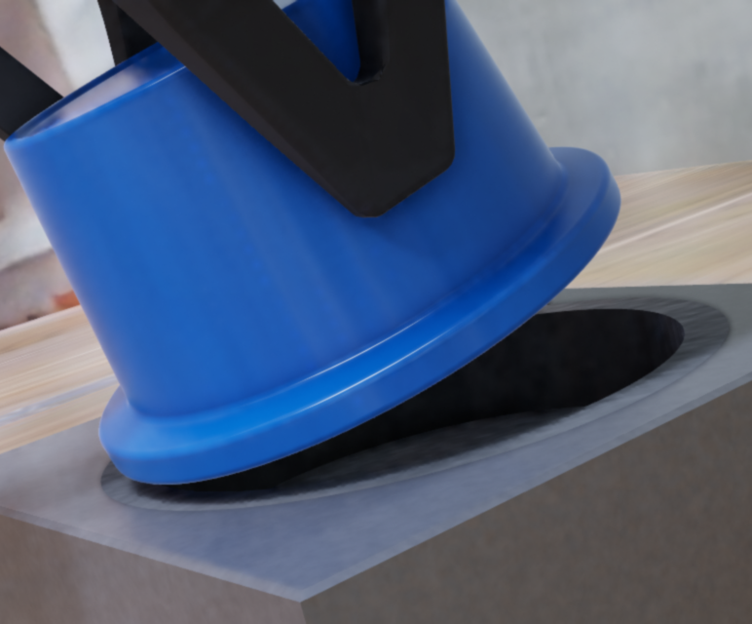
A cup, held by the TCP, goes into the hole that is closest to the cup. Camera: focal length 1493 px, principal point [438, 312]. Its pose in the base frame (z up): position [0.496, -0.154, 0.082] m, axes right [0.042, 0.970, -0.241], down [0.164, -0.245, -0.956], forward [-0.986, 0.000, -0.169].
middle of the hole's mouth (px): [413, 389]
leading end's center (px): [364, 316]
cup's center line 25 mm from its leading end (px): [280, 166]
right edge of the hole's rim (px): [676, 320]
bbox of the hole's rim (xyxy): [144, 308, 684, 491]
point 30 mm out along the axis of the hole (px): [363, 196]
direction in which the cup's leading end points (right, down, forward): [0.45, 0.84, 0.30]
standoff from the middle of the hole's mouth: 14 mm
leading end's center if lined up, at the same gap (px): [390, 301]
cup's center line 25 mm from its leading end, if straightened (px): [320, 147]
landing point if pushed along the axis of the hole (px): [387, 406]
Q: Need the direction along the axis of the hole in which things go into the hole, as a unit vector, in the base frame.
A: [0.00, 0.00, -1.00]
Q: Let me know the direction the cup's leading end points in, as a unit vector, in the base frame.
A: [-0.14, 0.23, -0.96]
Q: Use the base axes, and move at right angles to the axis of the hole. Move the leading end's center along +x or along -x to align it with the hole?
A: -x
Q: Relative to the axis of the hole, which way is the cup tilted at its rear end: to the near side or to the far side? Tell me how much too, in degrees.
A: near side, 8°
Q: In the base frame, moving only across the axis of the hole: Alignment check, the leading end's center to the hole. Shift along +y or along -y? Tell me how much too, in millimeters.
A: +y, 4 mm
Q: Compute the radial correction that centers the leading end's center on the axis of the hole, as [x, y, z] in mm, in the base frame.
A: [-7.3, 4.0, 0.0]
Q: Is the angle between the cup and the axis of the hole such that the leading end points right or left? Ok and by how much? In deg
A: right, 14°
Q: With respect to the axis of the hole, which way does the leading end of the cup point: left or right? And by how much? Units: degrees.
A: right, 14°
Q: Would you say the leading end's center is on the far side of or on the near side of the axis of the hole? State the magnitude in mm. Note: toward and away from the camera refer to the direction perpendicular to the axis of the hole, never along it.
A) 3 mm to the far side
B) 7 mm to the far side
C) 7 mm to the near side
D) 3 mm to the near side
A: C
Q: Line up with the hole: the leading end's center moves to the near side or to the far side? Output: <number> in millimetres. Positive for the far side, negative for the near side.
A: 7
